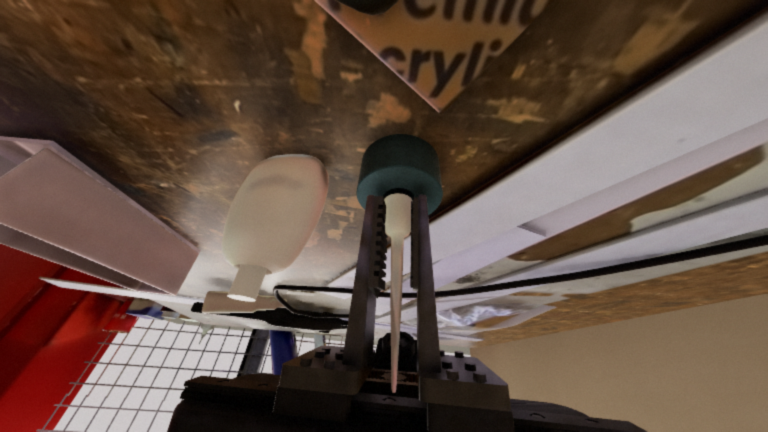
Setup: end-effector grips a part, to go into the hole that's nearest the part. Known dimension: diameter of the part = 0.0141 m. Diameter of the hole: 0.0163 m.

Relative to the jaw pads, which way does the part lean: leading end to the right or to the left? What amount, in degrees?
1° left

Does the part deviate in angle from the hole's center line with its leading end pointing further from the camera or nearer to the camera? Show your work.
Leading end at (398, 201)
50 mm back along its center line: (395, 305)
If it were straight, that would be at (394, 302)
The difference has a component of 4.3 px further from the camera
At about 0.67 px/mm, that's 4.3 / 0.67 = 6.4 mm
Its tail end leans asin(6.4 / 50) = 7° that way, so its leading end points nearer to the camera
So: Nearer

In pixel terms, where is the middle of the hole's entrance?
(398, 198)

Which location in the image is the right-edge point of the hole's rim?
(415, 199)

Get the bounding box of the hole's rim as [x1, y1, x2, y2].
[383, 187, 414, 208]

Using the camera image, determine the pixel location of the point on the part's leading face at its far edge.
(397, 208)

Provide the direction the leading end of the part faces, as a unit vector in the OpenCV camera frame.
[0.05, -0.88, 0.47]

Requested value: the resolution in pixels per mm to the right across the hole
1.9

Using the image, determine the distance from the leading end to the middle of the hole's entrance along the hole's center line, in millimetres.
1.9

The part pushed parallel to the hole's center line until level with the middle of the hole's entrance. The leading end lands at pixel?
(398, 198)
